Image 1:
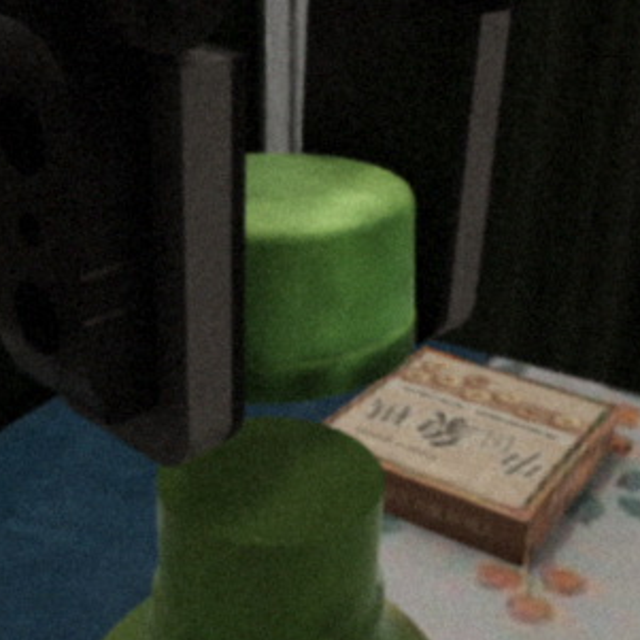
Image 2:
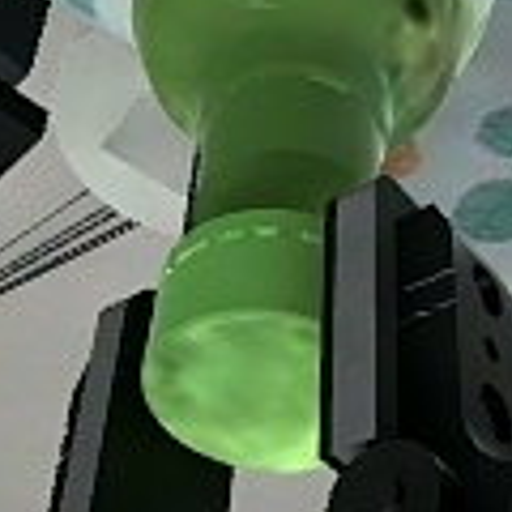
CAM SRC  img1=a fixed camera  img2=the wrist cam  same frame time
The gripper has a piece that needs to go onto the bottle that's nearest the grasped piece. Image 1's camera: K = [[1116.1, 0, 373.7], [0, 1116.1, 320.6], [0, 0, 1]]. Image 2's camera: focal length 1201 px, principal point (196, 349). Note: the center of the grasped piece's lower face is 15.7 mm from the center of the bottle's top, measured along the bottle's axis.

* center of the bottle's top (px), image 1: (271, 474)
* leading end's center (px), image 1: (272, 339)
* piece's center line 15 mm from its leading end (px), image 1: (268, 204)
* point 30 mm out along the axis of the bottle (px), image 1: (275, 220)
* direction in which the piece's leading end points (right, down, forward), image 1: [-0.01, 0.92, 0.39]
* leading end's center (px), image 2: (279, 297)
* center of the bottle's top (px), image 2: (285, 219)
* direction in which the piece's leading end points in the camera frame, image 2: [0.14, -0.75, 0.65]
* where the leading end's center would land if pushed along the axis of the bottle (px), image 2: (286, 208)
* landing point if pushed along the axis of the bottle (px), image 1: (270, 464)
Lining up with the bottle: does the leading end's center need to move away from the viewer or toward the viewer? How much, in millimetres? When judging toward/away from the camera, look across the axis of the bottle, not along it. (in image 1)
toward, 2.0 mm
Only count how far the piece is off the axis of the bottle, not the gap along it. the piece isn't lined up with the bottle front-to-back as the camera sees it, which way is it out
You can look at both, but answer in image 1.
back, away from the camera
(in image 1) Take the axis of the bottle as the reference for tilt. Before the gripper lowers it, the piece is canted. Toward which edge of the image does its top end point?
Left
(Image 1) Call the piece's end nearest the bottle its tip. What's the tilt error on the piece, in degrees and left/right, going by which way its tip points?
2.4° right
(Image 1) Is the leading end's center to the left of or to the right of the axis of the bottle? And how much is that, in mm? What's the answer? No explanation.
left, 0.2 mm
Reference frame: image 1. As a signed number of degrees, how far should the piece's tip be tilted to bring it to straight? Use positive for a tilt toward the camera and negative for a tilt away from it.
-2.6°
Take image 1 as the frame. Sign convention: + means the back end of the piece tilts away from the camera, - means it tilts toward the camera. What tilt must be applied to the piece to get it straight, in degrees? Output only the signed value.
-2.6
